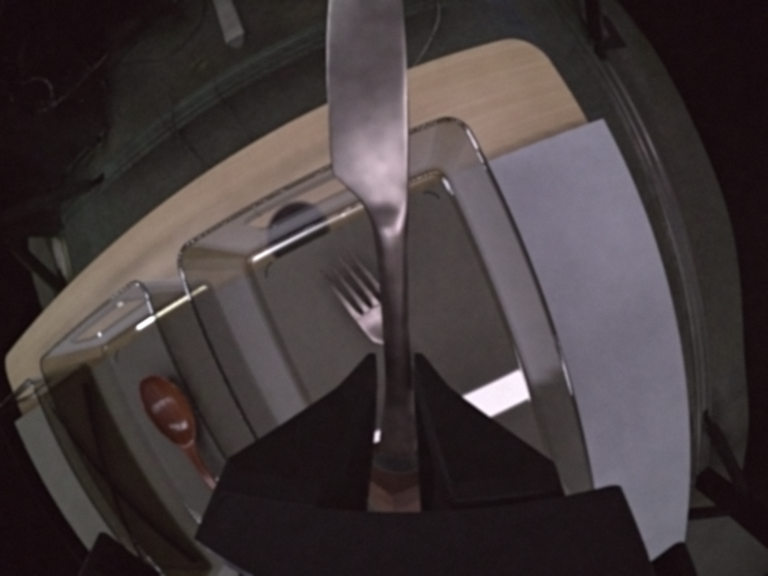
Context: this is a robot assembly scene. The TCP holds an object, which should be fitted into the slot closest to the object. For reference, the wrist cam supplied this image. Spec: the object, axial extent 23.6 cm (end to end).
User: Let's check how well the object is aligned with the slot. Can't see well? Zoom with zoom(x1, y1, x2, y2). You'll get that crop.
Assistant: zoom(340, 390, 460, 510)
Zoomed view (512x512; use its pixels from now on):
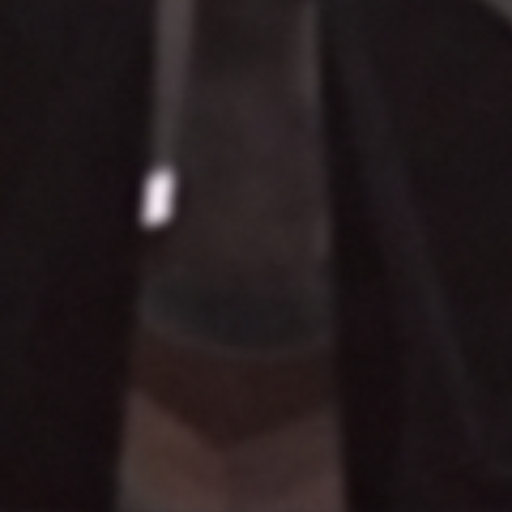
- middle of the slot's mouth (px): [241, 310]
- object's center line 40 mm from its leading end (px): [235, 80]
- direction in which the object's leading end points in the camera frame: [0.05, 0.86, 0.51]
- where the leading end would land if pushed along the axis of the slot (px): [244, 288]
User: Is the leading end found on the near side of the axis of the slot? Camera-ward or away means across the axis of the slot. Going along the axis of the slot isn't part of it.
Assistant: no
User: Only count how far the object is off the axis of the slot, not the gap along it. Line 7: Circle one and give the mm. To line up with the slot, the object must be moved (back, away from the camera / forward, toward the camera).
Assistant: Forward, toward the camera, 3 mm
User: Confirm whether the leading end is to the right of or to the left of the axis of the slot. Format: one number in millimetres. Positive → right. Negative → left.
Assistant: 0
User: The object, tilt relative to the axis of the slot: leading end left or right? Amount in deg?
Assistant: left, 1.4°
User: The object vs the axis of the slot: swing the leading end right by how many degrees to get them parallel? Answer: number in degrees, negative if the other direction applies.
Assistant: 1.4
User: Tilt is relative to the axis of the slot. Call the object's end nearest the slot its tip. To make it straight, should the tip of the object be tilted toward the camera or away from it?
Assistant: The tip should be tilted 4.9° away from the camera.
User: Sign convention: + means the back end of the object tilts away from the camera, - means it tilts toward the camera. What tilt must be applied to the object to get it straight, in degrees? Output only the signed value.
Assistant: -4.9
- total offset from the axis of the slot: 3 mm
